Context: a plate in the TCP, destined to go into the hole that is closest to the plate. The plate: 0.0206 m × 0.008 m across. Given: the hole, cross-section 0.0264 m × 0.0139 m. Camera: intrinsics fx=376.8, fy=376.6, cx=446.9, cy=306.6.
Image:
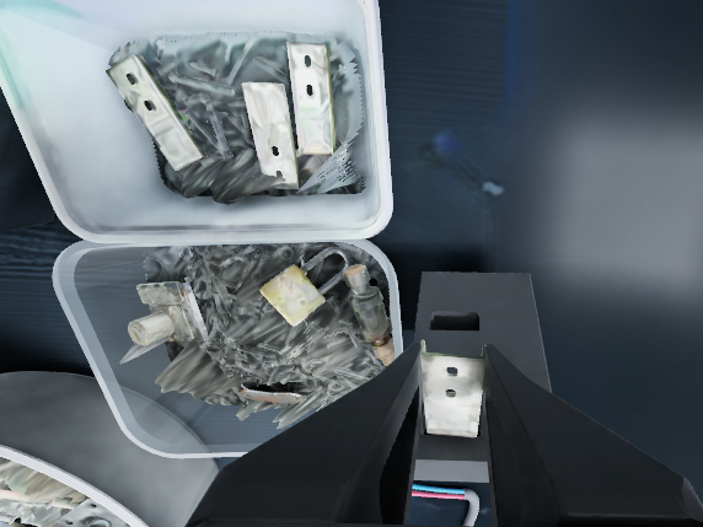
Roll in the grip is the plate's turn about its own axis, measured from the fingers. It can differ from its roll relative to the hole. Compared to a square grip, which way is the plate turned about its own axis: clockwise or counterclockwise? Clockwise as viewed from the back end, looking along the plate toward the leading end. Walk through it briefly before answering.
Across its leading end, its midline runs from (427, 424) to (477, 429)
Square in the fingers, that would run from (427, 426) to (477, 427)
So it's rolled about 4° clockwise
=> Clockwise
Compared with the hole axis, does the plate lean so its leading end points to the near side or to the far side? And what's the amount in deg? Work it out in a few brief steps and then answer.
If it were straight, the plate would be seen about 27° from end-on
It's seen about 25° from end-on
Its back end leans 27 - 25 = 2° to the near side, so its leading end points to the far side
=> 2° to the far side
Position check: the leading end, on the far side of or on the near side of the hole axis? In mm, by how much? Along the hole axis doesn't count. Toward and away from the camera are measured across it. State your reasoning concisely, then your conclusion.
Leading end at (452, 426), hole at (452, 419)
Gap along the axis ≈ 2.8 mm
Pushed straight in, it lands at (452, 429)
Its miss has a component of 10.1 px to the near side
Scale that way ≈ 2.19 px/mm
Offset = 10.1 / 2.19 = 4.6 mm
=> 4.6 mm to the near side
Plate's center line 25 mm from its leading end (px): (452, 396)
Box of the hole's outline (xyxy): [420, 404, 483, 436]
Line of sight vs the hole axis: 28°
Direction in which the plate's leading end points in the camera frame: [0.00, 0.68, 0.73]
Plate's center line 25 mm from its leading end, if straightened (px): (452, 394)
